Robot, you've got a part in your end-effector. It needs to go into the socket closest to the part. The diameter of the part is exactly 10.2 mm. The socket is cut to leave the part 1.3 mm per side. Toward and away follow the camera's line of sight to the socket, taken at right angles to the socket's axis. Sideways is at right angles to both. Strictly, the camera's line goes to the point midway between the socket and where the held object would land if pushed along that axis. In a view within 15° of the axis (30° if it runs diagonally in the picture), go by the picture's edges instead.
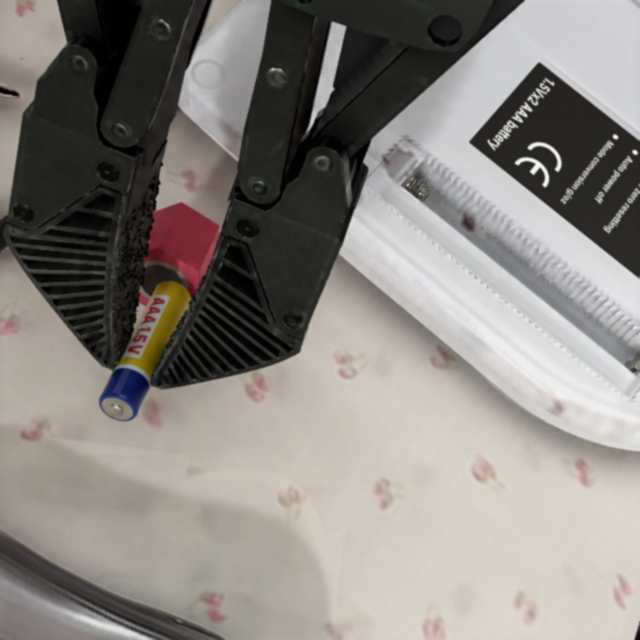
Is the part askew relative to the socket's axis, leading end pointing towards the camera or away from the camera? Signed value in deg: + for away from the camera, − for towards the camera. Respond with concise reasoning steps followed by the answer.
If it were straight, the part would be seen about 43° from end-on
It's seen about 47° from end-on
Its rear end leans 47 - 43 = 4° away from the camera, so its leading end points towards the camera
So: -4
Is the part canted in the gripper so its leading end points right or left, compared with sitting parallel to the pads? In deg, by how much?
0 degrees
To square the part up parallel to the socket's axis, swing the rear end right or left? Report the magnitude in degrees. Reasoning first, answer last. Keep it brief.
Leading end at [173, 293]
30 mm back along its center line: [136, 370]
If it were straight, that would be at [139, 367]
The difference has a component of 1.4 px left
At about 3.96 px/mm, that's 1.4 / 3.96 = 0.4 mm
Its rear end leans asin(0.4 / 30) = 1° that way, so its leading end points right
So: Right, 1 degree
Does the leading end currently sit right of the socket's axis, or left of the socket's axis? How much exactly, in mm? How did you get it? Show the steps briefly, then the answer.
Leading end at [173, 293], socket at [161, 283]
Gap along the axis ≈ 2.4 mm
Pushed straight in, it lands at [176, 288]
Its miss has a component of 15.8 px right
Scale that way ≈ 3.65 px/mm
Offset = 15.8 / 3.65 = 4.3 mm
So: Right, 4.3 mm
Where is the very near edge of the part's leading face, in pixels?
[179, 281]
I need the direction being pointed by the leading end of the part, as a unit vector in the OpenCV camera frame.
[0.22, -0.67, 0.71]
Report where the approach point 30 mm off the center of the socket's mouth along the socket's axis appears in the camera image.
[125, 355]
